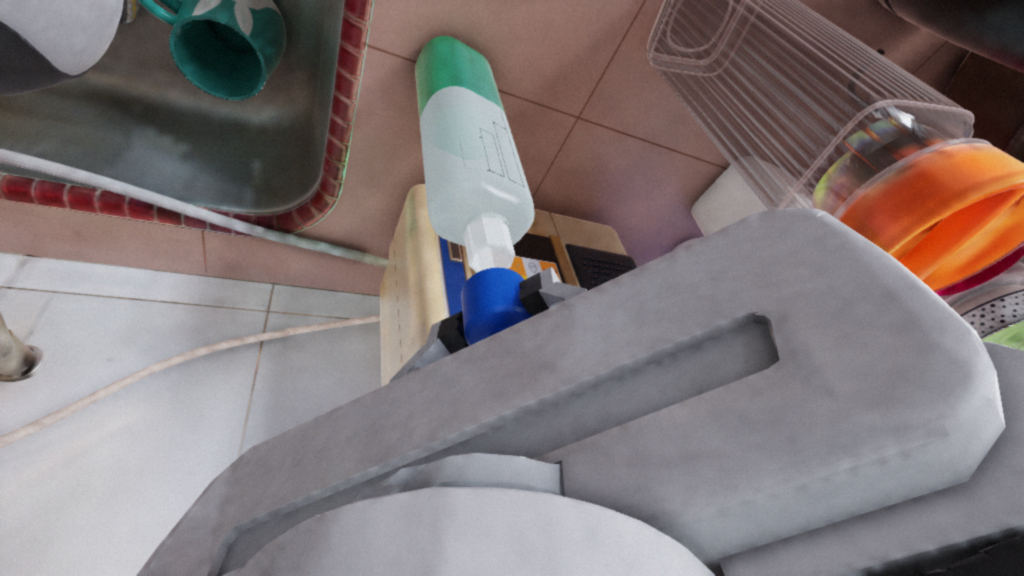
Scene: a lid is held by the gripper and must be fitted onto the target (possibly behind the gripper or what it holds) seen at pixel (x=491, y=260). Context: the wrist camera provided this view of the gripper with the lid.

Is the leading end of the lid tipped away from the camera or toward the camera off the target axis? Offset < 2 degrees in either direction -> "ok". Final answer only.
away
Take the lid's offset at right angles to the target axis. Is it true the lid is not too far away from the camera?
Yes
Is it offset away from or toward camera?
Toward
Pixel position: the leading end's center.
(494, 292)
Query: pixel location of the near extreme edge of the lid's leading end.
(489, 267)
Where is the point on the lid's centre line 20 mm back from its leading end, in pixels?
(500, 326)
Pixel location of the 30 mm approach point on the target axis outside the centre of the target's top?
(501, 308)
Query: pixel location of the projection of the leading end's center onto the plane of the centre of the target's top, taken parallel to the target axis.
(484, 243)
